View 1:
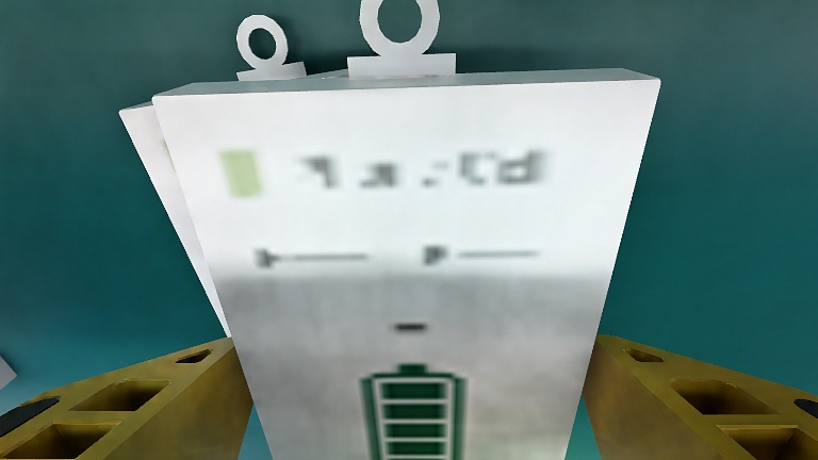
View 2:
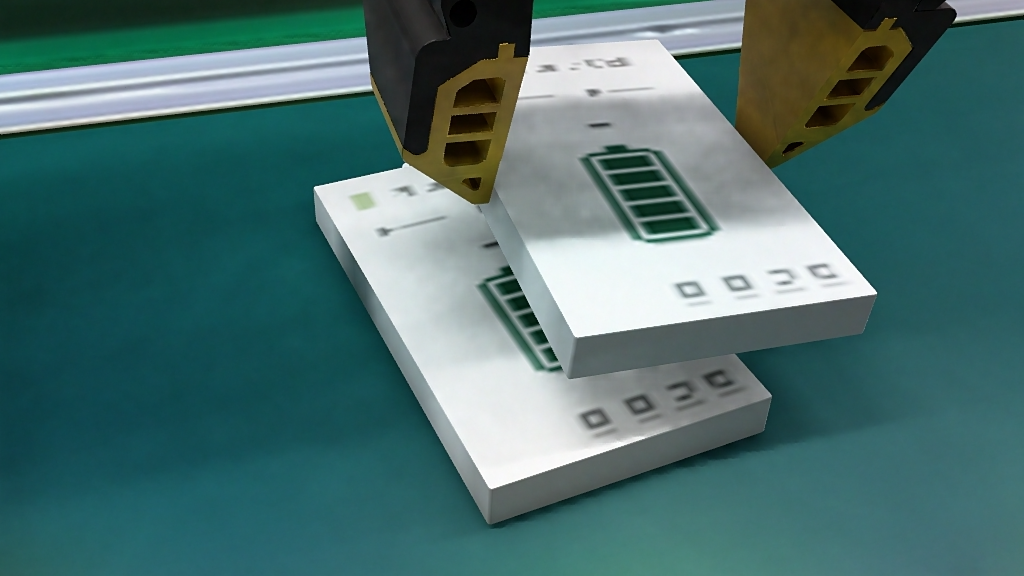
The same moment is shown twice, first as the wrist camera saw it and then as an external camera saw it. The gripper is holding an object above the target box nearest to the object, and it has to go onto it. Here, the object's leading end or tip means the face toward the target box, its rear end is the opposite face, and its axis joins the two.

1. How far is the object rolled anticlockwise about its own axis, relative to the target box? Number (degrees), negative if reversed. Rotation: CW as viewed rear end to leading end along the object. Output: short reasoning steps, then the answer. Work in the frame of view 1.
Across its leading end, its midline runs from (266, 346) to (566, 344)
Matched to the target box, that would run from (270, 359) to (567, 330)
So it's rolled about 7° clockwise
Answer: -7
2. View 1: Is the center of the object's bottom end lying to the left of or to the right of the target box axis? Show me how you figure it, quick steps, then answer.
Leading end at (413, 345), target box at (328, 305)
Gap along the axis ≈ 19.6 mm
Pushed straight on, it lands at (418, 298)
Its miss has a component of 85.4 px to the right
Scale that way ≈ 3.24 px/mm
Offset = 85.4 / 3.24 = 26.4 mm
Answer: right
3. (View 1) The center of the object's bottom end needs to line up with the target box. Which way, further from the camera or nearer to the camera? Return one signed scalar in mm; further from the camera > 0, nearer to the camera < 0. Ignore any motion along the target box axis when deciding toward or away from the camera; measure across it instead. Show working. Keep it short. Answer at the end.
View 1: leading end at (413, 345), target box at (328, 305)
View 2: leading end at (616, 199), target box at (520, 280)
Let g be the gap along the axis, d the offset away from view 1's camera, and s the offset to the right in view 1
s ≈ 26.4 mm
In view 1 it looks 1.7 mm out along the axis: 0.67 g + 0.73 d - 0.11 s = 1.7
In view 2 it looks 23.7 mm out along the axis: 0.78 g - 0.62 d + 0.05 s = 23.7
Solving: g = 19.5 mm, d = -11.6 mm
Answer: 11.6
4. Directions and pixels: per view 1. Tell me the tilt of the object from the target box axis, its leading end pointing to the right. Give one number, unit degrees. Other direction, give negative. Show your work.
Leading end at (413, 345)
10 mm back along its center line: (413, 376)
If it were straight, that would be at (410, 375)
The difference has a component of 2.5 px to the right
At about 4.18 px/mm, that's 2.5 / 4.18 = 0.6 mm
Its rear end leans asin(0.6 / 10) = 3° that way, so its leading end points to the left
Answer: -3
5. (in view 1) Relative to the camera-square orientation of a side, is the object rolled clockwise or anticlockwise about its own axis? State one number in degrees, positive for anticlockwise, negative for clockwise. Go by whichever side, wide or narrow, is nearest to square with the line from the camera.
2
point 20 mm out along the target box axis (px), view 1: (308, 353)
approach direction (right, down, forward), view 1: [0.08, -0.47, 0.88]
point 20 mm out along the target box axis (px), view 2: (523, 222)
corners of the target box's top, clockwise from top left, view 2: (311, 186), (542, 135), (775, 396), (489, 491)
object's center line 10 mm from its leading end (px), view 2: (622, 169)
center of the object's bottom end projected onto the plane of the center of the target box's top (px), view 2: (610, 256)
